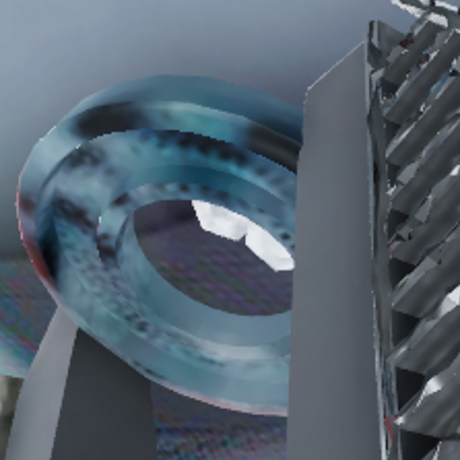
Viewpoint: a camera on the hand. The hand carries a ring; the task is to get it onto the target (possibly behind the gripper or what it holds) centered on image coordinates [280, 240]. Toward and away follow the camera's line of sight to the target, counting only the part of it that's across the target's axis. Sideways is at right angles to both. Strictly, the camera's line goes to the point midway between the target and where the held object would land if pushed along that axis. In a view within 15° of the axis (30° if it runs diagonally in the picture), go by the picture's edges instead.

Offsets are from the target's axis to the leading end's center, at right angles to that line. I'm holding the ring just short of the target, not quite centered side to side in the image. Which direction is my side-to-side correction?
Rightward.

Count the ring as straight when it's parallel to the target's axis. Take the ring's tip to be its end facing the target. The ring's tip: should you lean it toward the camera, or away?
away
